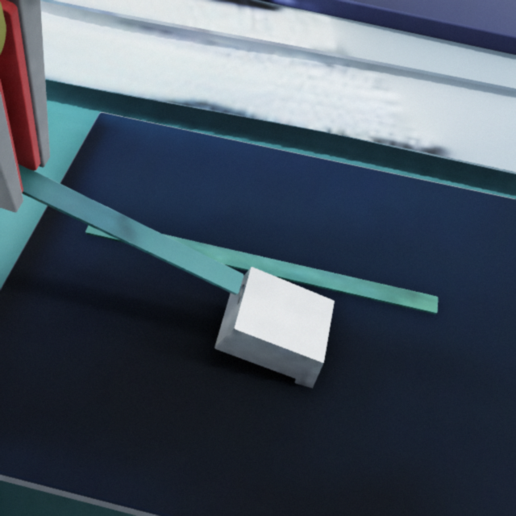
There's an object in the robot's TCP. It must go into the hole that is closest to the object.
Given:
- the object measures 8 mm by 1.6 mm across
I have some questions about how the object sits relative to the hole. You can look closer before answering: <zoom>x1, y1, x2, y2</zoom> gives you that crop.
<zoom>160, 210, 270, 320</zoom>
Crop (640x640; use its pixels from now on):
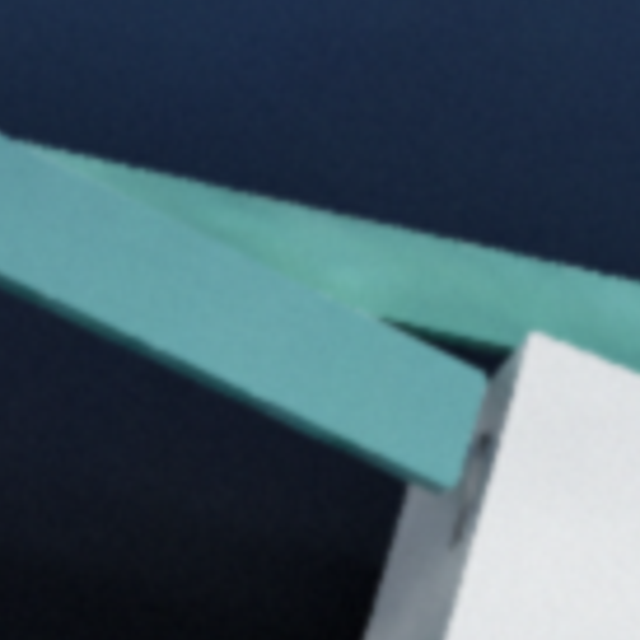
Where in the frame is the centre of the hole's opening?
(471, 484)
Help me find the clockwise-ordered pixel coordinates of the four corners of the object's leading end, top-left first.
(478, 383), (490, 375), (456, 491), (443, 499)
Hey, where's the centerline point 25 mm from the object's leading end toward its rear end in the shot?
(87, 252)
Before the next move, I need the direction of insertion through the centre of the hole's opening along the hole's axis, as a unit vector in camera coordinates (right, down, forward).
[0.90, 0.38, 0.21]
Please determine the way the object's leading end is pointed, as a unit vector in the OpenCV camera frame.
[0.85, 0.43, 0.30]
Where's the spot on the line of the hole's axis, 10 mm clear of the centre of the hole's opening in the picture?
(319, 423)
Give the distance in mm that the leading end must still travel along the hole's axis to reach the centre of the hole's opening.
2.1 mm
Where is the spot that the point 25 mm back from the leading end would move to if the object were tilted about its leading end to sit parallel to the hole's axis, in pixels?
(70, 277)
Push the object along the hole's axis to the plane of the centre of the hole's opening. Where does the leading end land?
(500, 450)
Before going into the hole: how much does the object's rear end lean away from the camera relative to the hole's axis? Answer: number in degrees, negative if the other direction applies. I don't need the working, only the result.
-6
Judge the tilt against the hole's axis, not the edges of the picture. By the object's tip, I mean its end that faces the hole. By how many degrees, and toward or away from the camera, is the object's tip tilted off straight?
6 degrees, away from the camera.
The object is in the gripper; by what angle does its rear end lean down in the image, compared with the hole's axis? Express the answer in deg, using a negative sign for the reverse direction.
-4
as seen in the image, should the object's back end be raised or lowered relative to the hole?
it should be lowered.
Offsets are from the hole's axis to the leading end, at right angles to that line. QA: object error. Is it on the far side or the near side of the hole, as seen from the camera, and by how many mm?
Near side, 4.1 mm
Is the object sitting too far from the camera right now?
No
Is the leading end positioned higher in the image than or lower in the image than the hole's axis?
higher
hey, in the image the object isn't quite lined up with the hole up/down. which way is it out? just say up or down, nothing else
up
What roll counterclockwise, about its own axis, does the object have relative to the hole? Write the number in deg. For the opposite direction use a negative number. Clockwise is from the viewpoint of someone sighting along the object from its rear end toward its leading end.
-2
